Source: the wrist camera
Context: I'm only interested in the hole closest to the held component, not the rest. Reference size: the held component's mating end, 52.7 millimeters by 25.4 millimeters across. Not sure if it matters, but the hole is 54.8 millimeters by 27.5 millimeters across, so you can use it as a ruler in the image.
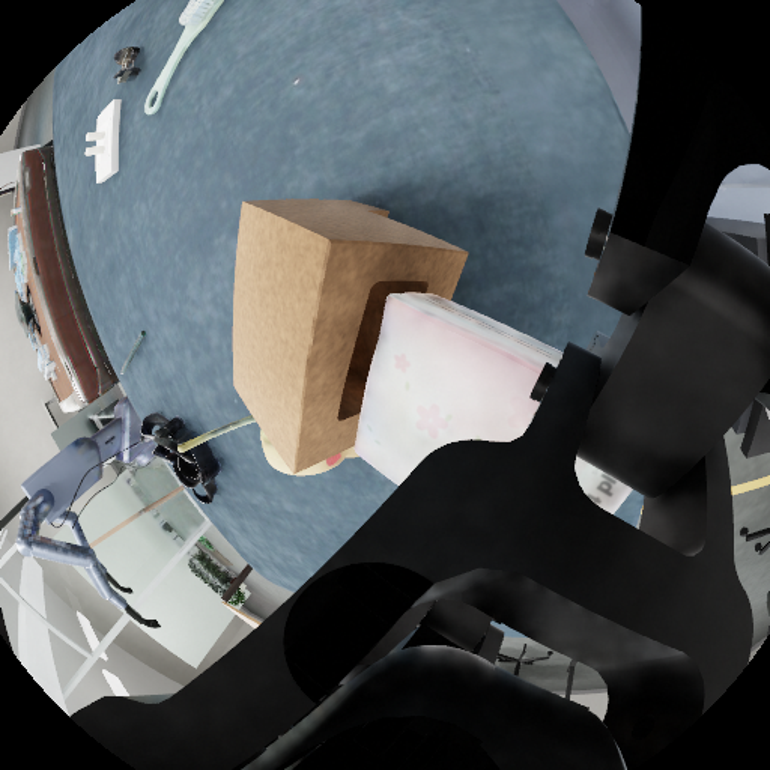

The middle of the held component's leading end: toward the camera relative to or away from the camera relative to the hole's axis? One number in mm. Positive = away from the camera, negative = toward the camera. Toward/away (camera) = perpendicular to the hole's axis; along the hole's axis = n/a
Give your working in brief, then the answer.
Leading end at (388, 371), hole at (380, 354)
Gap along the axis ≈ 10.4 mm
Pushed straight in, it lands at (366, 353)
Its miss has a component of 11.2 px toward the camera
Scale that way ≈ 1.66 px/mm
Offset = 11.2 / 1.66 = 6.7 mm
=> -6.7

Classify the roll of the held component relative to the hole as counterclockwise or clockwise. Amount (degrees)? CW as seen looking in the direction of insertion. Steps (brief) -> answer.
Across its leading end, its midline runs from (371, 436) to (409, 290)
Matched to the hole, that would run from (374, 434) to (406, 290)
So it's rolled about 4° clockwise
=> clockwise, 4°

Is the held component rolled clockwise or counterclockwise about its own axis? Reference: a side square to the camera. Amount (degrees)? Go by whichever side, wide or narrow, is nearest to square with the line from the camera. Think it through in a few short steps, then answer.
Across its leading end, its midline runs from (371, 436) to (409, 290)
Square to the camera, that would run from (347, 443) to (429, 300)
So it's rolled about 30° counterclockwise
=> counterclockwise, 30°

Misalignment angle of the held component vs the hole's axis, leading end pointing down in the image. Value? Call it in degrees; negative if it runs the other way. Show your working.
Leading end at (388, 371)
50 mm back along its center line: (535, 458)
If it were straight, that would be at (518, 482)
The difference has a component of 29.4 px up in the image
At about 3.88 px/mm, that's 29.4 / 3.88 = 7.6 mm
Its rear end leans asin(7.6 / 50) = 9° that way, so its leading end points down in the image
=> 9
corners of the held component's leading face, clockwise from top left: (383, 291), (430, 289), (391, 424), (348, 449)
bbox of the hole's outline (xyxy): [335, 279, 430, 423]
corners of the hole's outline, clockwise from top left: (370, 281), (430, 279), (387, 402), (335, 423)
